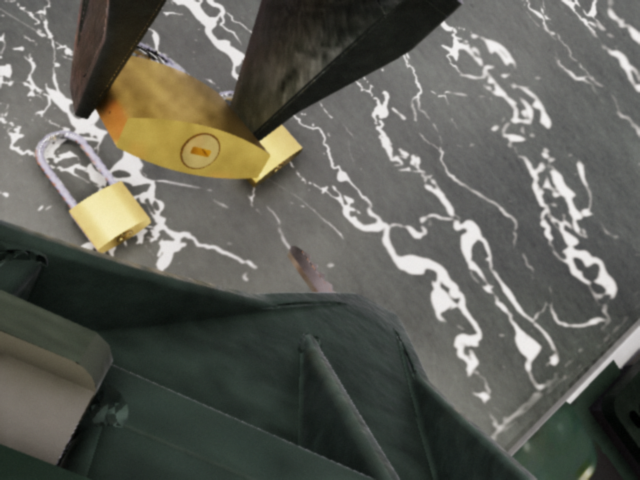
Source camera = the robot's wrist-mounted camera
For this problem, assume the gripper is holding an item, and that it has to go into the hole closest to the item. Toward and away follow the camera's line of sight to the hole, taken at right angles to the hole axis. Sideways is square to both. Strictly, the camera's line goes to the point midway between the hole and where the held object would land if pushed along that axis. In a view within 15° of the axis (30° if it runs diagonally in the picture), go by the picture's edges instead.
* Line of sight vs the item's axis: 51 deg
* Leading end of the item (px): (291, 248)
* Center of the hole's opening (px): (200, 151)
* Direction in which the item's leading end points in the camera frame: [-0.49, -0.62, 0.61]
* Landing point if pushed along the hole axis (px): (219, 152)
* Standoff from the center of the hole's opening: 42.8 mm

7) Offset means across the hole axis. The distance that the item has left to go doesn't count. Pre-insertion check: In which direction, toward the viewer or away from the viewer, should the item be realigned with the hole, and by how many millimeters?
Toward the viewer, 4.2 mm

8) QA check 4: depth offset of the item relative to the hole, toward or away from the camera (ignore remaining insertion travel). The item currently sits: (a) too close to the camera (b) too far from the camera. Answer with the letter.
b

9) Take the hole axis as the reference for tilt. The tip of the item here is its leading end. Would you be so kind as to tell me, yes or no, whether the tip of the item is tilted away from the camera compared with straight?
Yes

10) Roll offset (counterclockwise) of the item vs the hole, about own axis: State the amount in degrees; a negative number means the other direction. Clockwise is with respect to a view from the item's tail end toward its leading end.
+14

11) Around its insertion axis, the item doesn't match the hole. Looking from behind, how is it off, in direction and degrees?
Counter-clockwise by 14°

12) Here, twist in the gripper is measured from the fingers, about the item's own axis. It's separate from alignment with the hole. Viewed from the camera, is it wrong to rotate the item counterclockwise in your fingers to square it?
Yes

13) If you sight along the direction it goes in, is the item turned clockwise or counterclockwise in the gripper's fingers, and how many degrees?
Counterclockwise, 15 degrees
